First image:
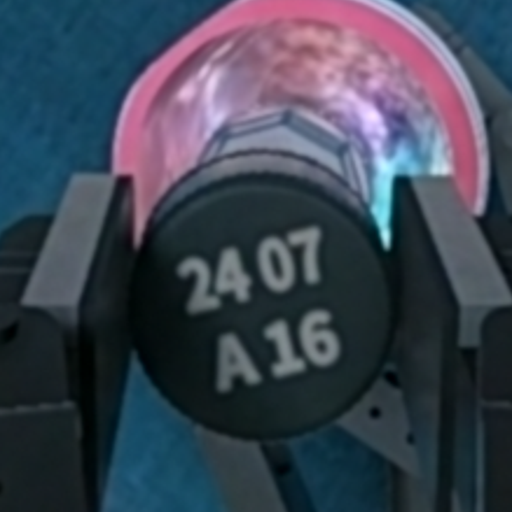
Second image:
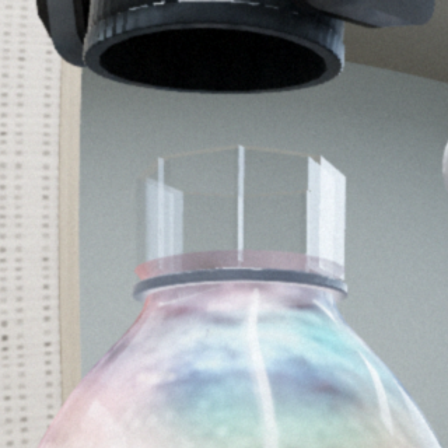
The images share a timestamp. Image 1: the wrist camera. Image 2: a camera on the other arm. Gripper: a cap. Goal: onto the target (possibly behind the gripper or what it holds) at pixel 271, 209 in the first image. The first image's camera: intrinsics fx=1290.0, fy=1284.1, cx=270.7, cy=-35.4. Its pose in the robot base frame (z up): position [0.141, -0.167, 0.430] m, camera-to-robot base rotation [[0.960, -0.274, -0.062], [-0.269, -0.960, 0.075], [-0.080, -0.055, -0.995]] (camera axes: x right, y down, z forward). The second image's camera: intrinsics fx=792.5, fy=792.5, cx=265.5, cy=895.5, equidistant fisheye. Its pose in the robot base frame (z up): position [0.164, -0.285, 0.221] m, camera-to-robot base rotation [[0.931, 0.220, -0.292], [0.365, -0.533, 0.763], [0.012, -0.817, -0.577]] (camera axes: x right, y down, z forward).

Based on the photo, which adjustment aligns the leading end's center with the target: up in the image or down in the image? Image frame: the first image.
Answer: up
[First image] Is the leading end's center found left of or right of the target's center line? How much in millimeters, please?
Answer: 0.0 mm
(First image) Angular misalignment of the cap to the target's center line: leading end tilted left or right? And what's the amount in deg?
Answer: 5.8 degrees left
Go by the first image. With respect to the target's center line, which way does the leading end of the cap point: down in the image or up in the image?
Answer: up
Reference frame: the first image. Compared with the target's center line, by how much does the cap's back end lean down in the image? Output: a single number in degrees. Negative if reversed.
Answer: 2.6
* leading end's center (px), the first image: (261, 271)
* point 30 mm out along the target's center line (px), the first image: (250, 245)
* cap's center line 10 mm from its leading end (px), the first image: (262, 291)
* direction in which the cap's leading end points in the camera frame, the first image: [-0.02, 0.01, 1.00]
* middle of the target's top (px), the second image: (240, 173)
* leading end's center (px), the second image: (212, 62)
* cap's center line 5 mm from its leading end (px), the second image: (215, 30)
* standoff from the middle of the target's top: 15.4 mm
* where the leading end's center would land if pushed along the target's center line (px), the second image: (211, 165)
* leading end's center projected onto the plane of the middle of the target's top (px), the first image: (271, 250)
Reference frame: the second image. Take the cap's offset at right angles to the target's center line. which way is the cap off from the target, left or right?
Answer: left
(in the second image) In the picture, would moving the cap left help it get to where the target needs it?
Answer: No
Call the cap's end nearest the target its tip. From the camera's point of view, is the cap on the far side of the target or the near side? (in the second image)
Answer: The near side
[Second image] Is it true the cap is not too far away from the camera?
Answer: Yes
